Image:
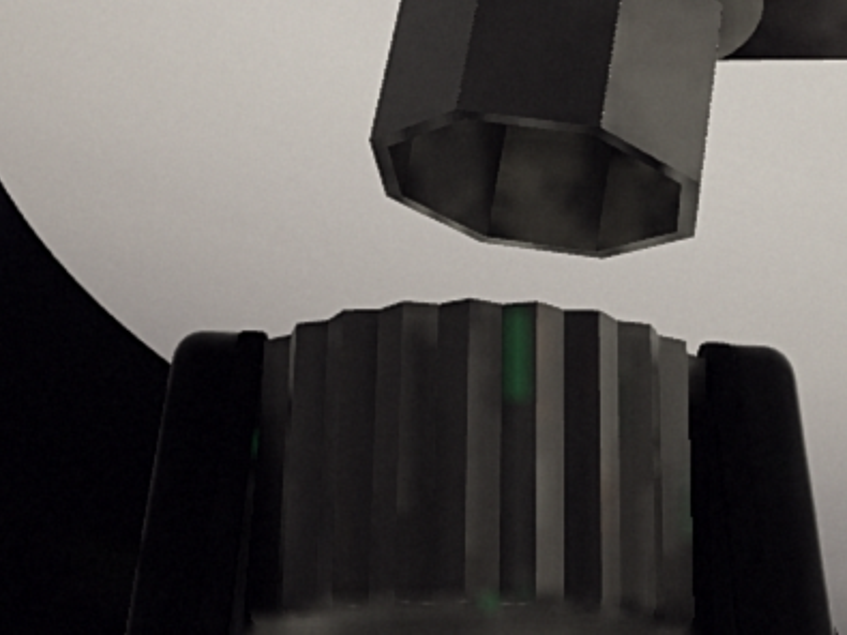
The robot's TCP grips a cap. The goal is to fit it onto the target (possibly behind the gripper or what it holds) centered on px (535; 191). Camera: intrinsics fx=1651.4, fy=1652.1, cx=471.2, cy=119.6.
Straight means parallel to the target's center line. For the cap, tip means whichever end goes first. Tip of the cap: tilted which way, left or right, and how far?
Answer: 9° to the left

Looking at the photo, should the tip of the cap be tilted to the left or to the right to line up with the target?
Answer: To the right.

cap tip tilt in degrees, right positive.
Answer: -9

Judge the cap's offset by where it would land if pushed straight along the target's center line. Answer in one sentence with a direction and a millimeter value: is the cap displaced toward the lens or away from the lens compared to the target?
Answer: It is displaced 4.7 mm toward the lens.

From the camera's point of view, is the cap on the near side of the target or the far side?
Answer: The near side.

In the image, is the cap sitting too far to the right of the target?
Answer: No

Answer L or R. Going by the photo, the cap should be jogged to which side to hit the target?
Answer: R

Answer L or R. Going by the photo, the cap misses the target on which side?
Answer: L
